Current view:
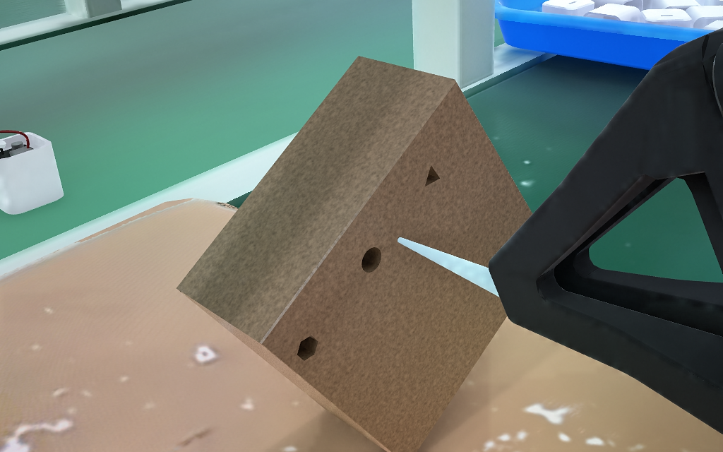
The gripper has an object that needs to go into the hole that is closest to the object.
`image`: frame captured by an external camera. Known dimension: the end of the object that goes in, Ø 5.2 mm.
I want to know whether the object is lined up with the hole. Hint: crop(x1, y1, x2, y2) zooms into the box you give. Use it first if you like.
crop(340, 140, 510, 310)
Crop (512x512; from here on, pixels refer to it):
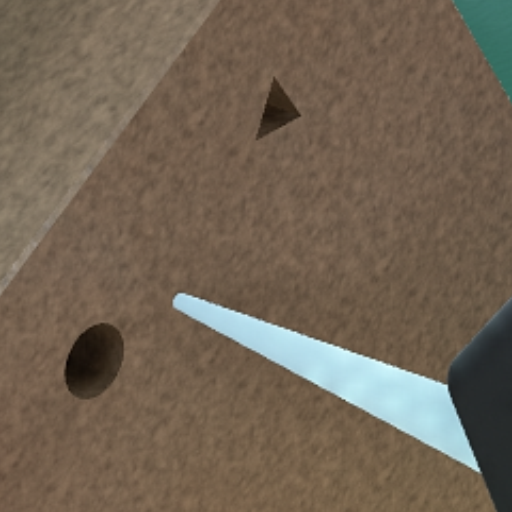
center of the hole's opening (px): (94, 361)
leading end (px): (179, 300)
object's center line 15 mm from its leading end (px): (313, 360)
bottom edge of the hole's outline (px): (77, 398)
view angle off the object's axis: 50°
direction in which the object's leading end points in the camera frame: [-0.67, -0.30, 0.68]
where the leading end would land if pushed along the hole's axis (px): (153, 289)
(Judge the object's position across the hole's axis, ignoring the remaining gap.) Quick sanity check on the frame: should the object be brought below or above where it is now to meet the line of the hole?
Below
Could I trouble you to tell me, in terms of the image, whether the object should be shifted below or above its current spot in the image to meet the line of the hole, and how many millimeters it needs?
Below, 7.4 mm
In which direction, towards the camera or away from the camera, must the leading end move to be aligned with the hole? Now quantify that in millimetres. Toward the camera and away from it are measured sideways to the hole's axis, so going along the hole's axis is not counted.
3.1 mm towards
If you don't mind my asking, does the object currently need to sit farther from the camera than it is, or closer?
closer
